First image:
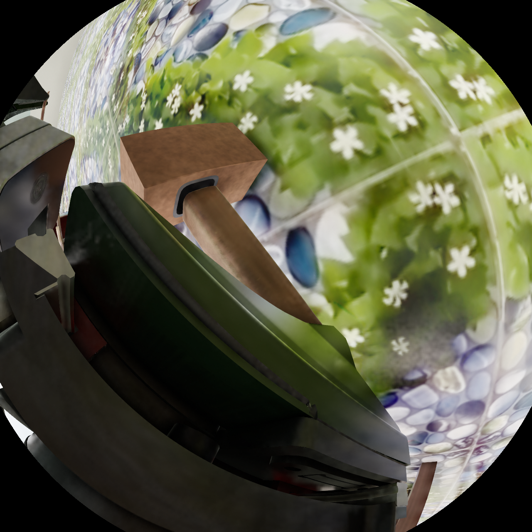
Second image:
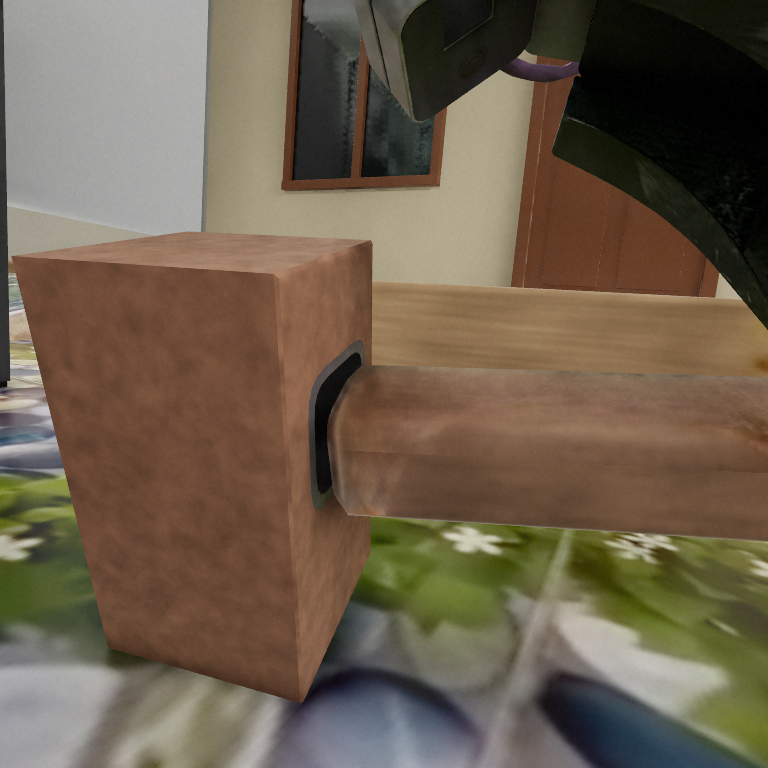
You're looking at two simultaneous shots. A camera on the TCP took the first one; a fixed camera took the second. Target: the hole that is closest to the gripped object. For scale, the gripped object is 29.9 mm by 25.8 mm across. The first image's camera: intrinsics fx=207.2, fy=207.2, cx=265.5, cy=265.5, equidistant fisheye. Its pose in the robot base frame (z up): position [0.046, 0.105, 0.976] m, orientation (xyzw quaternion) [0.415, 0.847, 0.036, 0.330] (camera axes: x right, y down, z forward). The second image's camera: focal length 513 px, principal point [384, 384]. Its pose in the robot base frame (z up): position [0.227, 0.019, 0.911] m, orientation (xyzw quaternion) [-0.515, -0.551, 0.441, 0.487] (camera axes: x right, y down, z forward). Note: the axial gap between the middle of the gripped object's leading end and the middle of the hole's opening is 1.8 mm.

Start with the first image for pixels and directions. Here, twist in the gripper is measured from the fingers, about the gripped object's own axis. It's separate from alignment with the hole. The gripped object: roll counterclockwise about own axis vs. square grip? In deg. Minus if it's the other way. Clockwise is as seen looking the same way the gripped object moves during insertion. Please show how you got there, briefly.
Across its leading end, its midline runs from [182, 207] to [211, 196]
Square in the fingers, that would run from [185, 199] to [208, 203]
So it's rolled about 32° counterclockwise
Answer: 32
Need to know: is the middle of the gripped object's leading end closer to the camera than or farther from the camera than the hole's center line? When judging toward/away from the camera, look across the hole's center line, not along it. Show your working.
The first image: leading end at [197, 201], hole at [195, 197]
The second image: leading end at [343, 435], hole at [341, 419]
Let g be the gap along the axis, d the offset away from the first image's camera, and s the offset to the right in the first image
s ≈ -0.2 mm
In the first image it looks 3.6 mm out along the axis: 0.87 g + 0.5 d = 3.6
In the second image it looks 3.4 mm across the axis (down is positive): 0.86 d + 0.51 s = 3.4
Solving: g = 1.8 mm, d = 4.1 mm
Answer: Farther
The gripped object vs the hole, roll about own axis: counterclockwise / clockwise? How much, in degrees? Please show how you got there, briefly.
Across its leading end, its midline runs from [182, 207] to [211, 196]
Matched to the hole, that would run from [182, 205] to [211, 197]
So it's rolled about 5° counterclockwise
Answer: 5° counterclockwise
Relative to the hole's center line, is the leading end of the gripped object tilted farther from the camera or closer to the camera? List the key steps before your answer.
If it were straight, the gripped object would be seen about 62° from end-on
It's seen about 55° from end-on
Its back end leans 62 - 55 = 7° closer to the camera, so its leading end points farther from the camera
Answer: Farther
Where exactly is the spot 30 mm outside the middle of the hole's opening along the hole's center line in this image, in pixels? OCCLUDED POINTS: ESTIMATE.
[218, 230]
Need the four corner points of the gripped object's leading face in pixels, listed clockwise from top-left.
[183, 192], [214, 182], [209, 208], [182, 219]
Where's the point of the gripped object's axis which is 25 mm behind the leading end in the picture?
[215, 227]
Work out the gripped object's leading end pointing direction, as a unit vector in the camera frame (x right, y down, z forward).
[-0.59, -0.79, 0.17]
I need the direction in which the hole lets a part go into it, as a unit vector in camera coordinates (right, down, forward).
[-0.59, -0.81, 0.05]
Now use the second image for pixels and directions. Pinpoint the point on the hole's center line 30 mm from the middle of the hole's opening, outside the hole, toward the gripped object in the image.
[473, 437]
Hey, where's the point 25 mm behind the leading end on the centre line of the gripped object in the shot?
[456, 439]
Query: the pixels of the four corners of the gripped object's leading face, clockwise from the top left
[352, 363], [359, 446], [334, 516], [321, 421]
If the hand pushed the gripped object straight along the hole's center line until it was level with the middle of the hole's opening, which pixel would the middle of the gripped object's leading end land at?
[336, 434]
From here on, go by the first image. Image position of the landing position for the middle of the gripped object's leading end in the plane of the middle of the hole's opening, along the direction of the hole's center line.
[196, 199]
